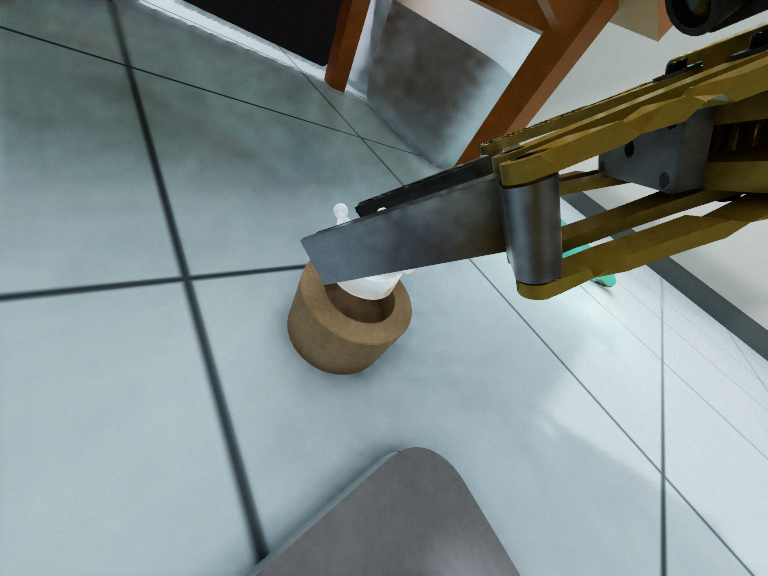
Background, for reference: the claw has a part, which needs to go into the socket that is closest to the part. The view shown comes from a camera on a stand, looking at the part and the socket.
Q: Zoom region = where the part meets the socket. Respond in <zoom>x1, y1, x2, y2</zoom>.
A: <zoom>270, 220, 430, 380</zoom>
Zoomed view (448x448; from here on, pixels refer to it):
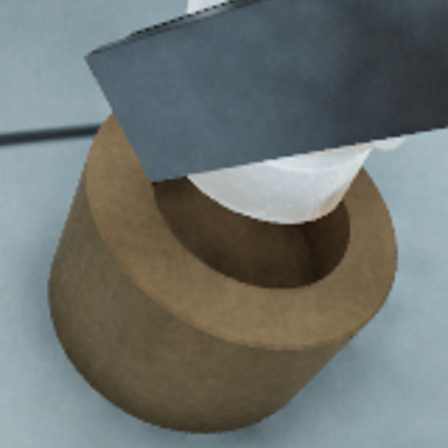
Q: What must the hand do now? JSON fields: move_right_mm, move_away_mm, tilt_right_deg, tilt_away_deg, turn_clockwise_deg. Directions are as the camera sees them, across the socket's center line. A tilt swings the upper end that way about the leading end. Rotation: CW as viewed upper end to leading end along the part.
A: {"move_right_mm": 4.2, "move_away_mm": -1.9, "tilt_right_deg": 5, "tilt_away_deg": -4, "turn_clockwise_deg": 0}
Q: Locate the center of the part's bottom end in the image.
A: (259, 153)
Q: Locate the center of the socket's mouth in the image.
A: (256, 197)
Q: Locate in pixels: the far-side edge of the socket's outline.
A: (290, 140)
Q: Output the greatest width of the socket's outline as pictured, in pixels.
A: 213
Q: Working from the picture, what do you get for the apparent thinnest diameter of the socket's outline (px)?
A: 149
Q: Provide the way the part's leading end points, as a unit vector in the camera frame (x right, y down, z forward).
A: [-0.39, 0.69, 0.61]
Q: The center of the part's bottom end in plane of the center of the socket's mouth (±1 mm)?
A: No
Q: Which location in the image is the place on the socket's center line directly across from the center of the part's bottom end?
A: (274, 169)
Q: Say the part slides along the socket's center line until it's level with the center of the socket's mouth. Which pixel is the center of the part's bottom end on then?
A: (242, 182)
